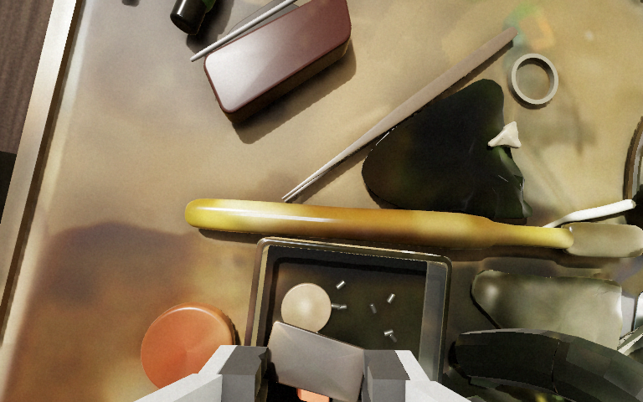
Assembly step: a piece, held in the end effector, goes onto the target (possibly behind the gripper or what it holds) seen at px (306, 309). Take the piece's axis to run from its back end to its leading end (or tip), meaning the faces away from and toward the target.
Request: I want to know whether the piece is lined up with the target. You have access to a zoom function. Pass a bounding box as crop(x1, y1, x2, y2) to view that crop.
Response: crop(210, 202, 410, 402)
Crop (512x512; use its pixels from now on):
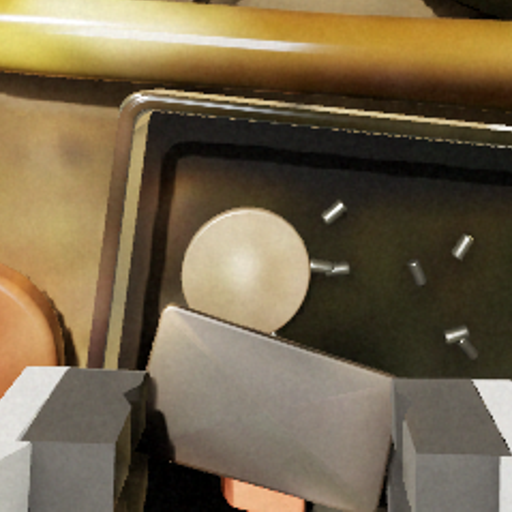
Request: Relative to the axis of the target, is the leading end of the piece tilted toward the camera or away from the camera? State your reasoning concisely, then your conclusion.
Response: Leading end at (268, 403)
10 mm back along its center line: (266, 433)
If it were straight, that would be at (275, 457)
The difference has a component of 23.8 px toward the camera
At about 9.43 px/mm, that's 23.8 / 9.43 = 2.5 mm
Its back end leans asin(2.5 / 10) = 14° that way, so its leading end points away from the camera
Answer: away
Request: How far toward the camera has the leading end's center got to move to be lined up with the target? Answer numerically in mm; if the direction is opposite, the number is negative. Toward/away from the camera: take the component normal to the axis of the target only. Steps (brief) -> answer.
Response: Leading end at (268, 403), target at (246, 275)
Gap along the axis ≈ 20.6 mm
Pushed straight on, it lands at (258, 325)
Its miss has a component of 51.7 px away from the camera
Scale that way ≈ 6.53 px/mm
Offset = 51.7 / 6.53 = 7.9 mm
Answer: 7.9
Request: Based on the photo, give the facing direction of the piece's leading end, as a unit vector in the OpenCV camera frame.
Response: [-0.01, 0.28, 0.96]
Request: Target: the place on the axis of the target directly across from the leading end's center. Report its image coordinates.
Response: (253, 339)
